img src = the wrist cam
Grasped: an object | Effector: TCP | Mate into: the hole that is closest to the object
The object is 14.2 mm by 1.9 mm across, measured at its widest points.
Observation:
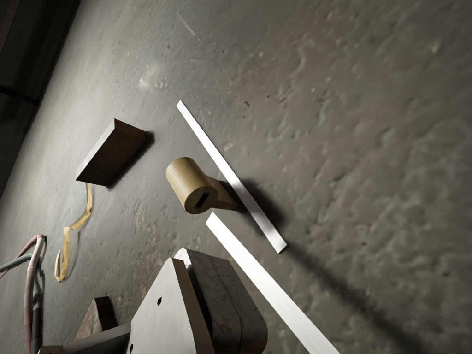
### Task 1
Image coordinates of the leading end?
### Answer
(209, 217)
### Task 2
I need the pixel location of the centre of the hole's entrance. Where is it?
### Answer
(201, 200)
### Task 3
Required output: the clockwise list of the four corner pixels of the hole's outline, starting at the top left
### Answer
(204, 193), (209, 194), (199, 208), (194, 207)
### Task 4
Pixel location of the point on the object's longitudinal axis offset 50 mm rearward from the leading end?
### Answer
(237, 250)
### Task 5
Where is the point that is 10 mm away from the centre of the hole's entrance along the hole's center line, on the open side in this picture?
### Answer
(205, 206)
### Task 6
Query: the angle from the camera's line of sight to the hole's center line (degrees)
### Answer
50°
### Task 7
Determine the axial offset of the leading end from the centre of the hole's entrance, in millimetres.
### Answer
25 mm
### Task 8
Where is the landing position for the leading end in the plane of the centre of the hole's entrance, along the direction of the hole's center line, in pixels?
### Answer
(199, 202)
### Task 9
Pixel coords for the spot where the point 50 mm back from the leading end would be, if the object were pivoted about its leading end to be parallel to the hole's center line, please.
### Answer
(235, 257)
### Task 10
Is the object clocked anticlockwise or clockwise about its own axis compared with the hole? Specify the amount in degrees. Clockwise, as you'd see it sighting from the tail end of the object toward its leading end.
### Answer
Unclear from this view: somewhere between 15° clockwise and 12° anticlockwise. I'd look again from closer, or from another side.
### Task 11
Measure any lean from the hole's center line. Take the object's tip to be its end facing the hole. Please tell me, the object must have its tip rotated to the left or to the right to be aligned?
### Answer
To the right.
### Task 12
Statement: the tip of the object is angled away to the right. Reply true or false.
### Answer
false
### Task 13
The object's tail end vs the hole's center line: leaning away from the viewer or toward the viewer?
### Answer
Toward
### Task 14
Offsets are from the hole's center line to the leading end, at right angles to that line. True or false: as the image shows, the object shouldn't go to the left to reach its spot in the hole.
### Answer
True
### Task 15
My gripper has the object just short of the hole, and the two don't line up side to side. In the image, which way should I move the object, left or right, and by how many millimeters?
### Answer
Right, 3 mm
